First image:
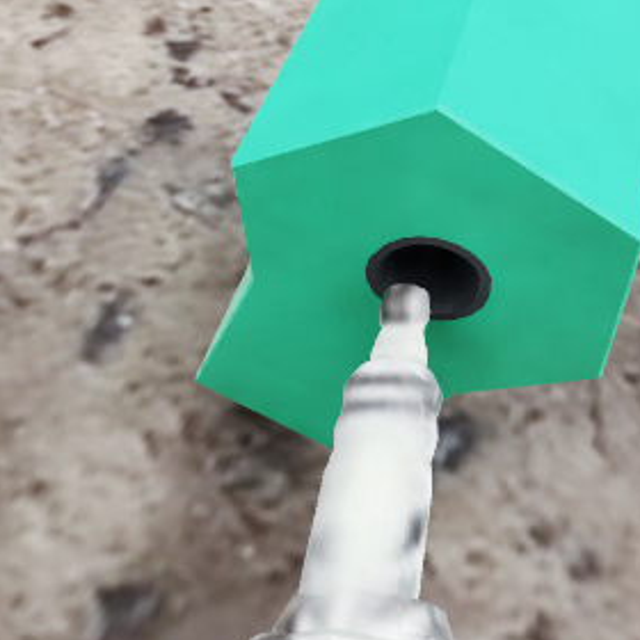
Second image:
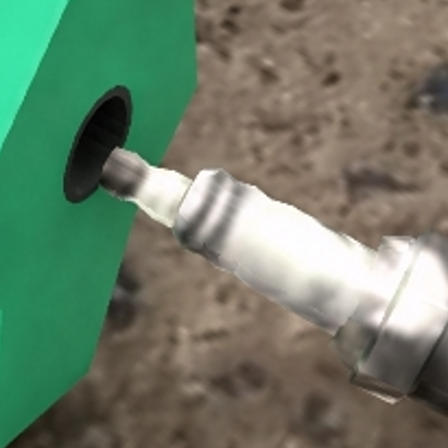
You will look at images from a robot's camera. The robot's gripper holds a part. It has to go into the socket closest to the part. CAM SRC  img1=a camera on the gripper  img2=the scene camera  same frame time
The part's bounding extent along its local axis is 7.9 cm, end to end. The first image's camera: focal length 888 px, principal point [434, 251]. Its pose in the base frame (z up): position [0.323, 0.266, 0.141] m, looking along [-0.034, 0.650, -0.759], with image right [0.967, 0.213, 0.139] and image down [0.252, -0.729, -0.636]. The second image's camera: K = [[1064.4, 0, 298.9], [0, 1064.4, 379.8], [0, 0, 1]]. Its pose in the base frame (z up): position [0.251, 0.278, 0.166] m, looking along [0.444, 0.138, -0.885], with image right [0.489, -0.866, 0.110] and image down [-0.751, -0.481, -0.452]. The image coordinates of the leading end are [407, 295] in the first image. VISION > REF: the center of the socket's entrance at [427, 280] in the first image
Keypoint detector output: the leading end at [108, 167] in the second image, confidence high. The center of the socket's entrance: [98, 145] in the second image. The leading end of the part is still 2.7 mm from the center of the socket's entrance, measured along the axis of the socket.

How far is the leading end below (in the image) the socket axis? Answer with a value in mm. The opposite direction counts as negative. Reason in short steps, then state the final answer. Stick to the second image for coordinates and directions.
Leading end at [108, 167], socket at [98, 145]
Gap along the axis ≈ 2.7 mm
Pushed straight in, it lands at [90, 157]
Its miss has a component of 14.2 px toward the bottom of the picture
Scale that way ≈ 8.04 px/mm
Offset = 14.2 / 8.04 = 1.8 mm
Answer: 1.8
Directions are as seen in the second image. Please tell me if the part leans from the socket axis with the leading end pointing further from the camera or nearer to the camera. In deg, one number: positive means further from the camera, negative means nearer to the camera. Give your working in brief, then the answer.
If it were straight, the part would be seen about 68° from end-on
It's seen about 78° from end-on
Its tail end leans 78 - 68 = 10° further from the camera, so its leading end points nearer to the camera
Answer: -10
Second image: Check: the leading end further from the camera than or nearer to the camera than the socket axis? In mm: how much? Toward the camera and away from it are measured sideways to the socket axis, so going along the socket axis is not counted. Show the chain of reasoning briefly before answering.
The second image: leading end at [108, 167], socket at [98, 145]
The first image: leading end at [407, 295], socket at [427, 280]
Let g be the gap along the axis, d the offset away from the second image's camera, and s the offset downward in the second image
s ≈ 1.8 mm
In the second image it looks 2.2 mm out along the axis: 0.92 g + 0.39 d = 2.2
In the first image it looks -1.9 mm across the axis (right is positive): 0.57 d - 0.82 s = -1.9
Solving: g = 2.7 mm, d = -0.7 mm
Answer: 0.7 mm nearer
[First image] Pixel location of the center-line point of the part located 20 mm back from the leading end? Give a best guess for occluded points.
[381, 457]
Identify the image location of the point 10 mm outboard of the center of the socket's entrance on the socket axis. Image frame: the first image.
[408, 347]
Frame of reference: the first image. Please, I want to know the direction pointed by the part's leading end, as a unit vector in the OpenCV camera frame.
[0.12, -0.83, 0.55]
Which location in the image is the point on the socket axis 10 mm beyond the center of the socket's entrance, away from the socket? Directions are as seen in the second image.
[166, 182]
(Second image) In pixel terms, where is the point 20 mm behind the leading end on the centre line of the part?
[252, 239]
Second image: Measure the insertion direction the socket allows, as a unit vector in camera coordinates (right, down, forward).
[-0.87, -0.48, 0.14]
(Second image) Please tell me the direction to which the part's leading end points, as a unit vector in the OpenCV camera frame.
[-0.89, -0.45, -0.03]
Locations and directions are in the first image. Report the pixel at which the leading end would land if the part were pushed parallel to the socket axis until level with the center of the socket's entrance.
[412, 277]
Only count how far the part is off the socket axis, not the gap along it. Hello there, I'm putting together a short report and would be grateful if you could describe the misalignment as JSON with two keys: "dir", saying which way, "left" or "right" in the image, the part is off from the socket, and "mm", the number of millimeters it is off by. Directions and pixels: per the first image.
{"dir": "left", "mm": 1.9}
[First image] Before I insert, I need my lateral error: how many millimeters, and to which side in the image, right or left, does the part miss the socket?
1.9 mm, left
